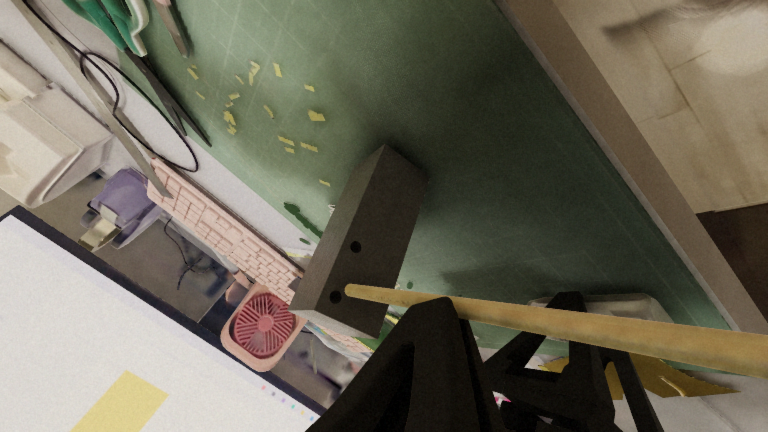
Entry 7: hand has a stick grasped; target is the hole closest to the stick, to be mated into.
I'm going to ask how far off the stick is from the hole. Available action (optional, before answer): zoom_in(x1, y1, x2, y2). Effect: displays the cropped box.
zoom_in(310, 220, 410, 320)
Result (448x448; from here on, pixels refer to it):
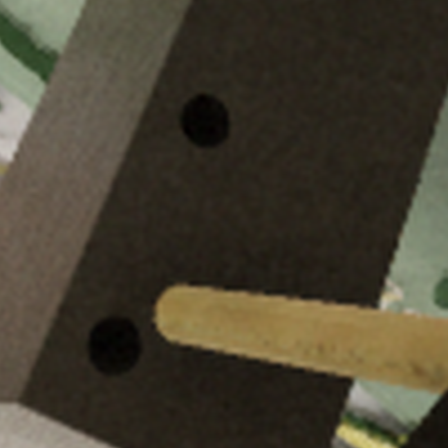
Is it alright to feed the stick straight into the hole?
Not yet. Swing the stick's tail end 7 degrees toward the top of the picture, pivoting on its leading end. Shift the stick 3 mm toward the bottom of the picture and 1 mm nearer to the camera. Then push it straight in.
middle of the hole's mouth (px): [114, 345]
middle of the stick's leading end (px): [177, 313]
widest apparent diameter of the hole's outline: 61 px
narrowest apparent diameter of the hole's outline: 54 px
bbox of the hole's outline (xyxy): [87, 315, 141, 375]
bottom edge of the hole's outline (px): [116, 376]
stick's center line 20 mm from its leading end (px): [278, 329]
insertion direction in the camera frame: [-0.54, 0.24, 0.81]
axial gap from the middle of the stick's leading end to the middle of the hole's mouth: 14 mm
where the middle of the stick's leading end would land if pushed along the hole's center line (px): [118, 320]
